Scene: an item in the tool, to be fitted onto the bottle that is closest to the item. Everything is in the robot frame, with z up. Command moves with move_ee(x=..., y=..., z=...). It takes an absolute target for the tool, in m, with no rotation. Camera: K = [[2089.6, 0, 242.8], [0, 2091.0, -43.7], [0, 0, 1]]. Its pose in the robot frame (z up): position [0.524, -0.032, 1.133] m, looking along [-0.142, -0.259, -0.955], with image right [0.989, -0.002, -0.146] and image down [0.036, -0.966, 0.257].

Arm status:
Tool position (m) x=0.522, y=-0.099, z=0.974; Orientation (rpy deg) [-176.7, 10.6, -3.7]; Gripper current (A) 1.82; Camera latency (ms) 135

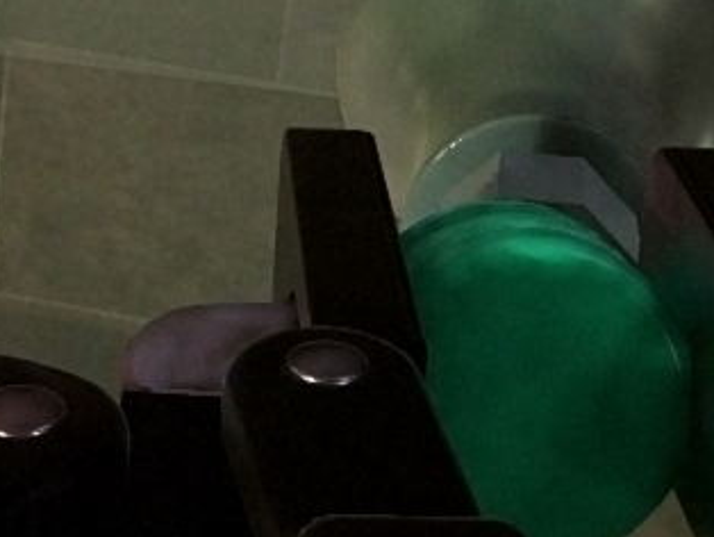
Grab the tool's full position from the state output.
x=0.522, y=-0.099, z=0.974
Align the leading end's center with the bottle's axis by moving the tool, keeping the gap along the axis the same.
move_ee(x=0.525, y=-0.104, z=0.974)
